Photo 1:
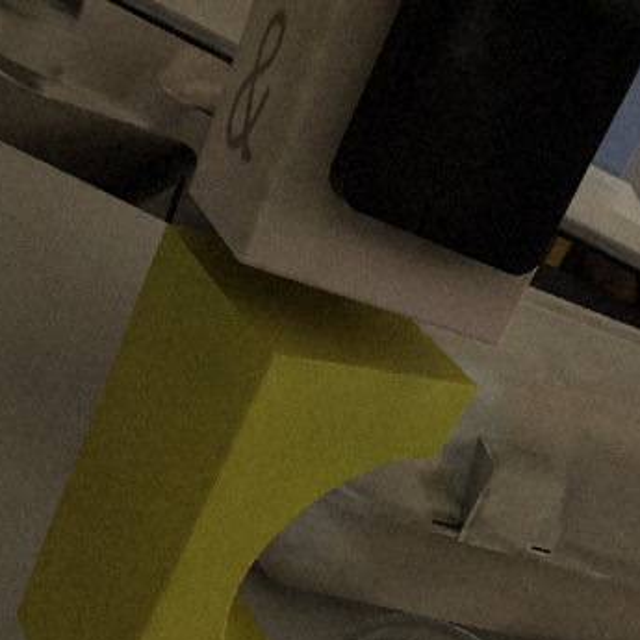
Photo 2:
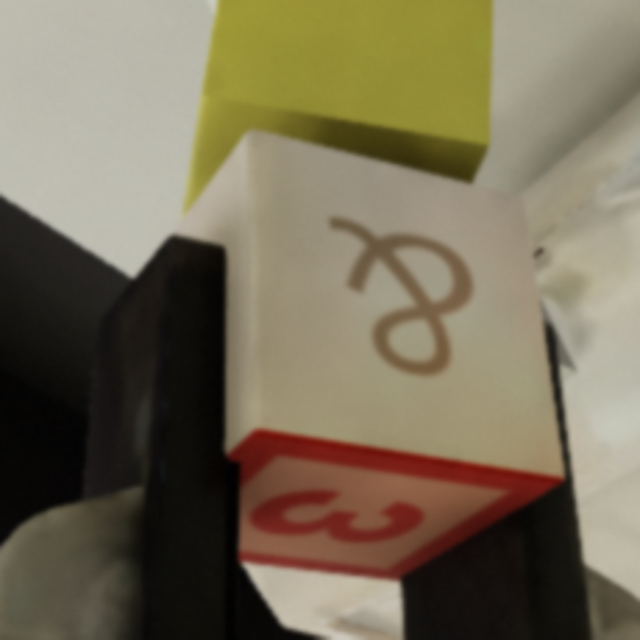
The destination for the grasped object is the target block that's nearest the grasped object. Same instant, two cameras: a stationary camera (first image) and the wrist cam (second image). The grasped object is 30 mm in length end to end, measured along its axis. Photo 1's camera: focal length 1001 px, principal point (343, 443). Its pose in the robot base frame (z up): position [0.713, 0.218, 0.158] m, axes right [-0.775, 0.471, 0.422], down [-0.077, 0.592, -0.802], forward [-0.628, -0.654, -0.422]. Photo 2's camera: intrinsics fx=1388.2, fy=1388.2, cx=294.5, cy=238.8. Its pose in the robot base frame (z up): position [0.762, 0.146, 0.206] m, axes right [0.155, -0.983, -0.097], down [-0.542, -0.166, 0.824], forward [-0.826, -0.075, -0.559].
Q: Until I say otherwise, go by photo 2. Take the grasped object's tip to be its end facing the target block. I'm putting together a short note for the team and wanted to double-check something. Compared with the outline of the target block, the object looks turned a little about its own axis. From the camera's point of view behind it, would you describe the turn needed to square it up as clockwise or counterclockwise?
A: Counterclockwise

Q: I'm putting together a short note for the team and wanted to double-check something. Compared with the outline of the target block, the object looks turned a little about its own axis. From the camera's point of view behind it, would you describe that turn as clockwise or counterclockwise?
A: Clockwise

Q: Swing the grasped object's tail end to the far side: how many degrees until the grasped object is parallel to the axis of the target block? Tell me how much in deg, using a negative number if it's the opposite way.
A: -2

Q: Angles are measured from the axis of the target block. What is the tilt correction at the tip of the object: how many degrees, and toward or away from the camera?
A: 2° away from the camera

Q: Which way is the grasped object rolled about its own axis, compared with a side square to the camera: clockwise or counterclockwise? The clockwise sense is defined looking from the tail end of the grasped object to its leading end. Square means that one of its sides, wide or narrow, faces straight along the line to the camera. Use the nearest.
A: Clockwise

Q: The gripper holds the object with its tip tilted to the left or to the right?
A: The tip is tilted to the left.
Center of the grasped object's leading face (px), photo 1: (334, 266)
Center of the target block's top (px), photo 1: (322, 303)
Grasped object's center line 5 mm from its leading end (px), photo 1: (351, 224)
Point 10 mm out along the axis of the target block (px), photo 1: (360, 224)
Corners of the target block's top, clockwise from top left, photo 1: (164, 219), (358, 267), (481, 388), (272, 354)
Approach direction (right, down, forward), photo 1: [-0.42, 0.80, 0.42]
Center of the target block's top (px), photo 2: (321, 204)
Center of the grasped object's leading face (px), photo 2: (323, 238)
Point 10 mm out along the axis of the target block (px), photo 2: (313, 284)
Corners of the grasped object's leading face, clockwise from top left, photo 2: (248, 124), (527, 194), (382, 327), (135, 278)
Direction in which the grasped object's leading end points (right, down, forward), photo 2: [-0.03, -0.85, 0.52]
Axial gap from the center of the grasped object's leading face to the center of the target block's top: 4 mm
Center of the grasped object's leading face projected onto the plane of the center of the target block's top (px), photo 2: (327, 203)
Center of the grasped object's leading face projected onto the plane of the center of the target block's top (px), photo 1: (318, 301)

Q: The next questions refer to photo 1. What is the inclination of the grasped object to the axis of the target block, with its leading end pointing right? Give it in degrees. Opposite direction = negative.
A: 4

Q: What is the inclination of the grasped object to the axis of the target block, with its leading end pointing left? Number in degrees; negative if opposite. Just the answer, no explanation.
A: -4

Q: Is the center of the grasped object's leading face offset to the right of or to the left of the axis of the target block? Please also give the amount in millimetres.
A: 1 mm left

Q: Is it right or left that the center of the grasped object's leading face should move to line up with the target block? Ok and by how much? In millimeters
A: 1 mm right

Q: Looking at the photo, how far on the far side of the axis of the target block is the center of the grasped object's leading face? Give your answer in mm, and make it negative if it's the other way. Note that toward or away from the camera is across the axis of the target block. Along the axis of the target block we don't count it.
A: 0
